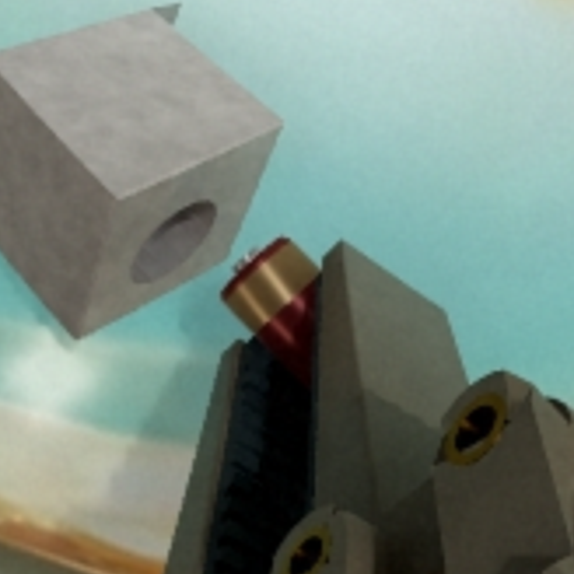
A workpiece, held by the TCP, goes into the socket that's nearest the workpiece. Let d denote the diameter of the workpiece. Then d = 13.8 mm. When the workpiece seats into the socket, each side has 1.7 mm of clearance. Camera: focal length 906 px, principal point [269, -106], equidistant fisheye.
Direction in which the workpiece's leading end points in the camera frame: [-0.69, -0.63, 0.35]
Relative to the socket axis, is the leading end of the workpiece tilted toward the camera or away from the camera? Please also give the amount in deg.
13° toward
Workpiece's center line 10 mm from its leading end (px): [291, 305]
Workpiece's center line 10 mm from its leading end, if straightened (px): [292, 301]
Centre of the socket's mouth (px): [174, 243]
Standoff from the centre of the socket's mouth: 9.8 mm
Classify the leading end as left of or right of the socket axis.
Right
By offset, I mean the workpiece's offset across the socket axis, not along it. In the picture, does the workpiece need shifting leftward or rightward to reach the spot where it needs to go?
It needs shifting leftward.
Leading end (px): [244, 257]
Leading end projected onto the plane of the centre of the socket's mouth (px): [199, 216]
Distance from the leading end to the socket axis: 5.8 mm
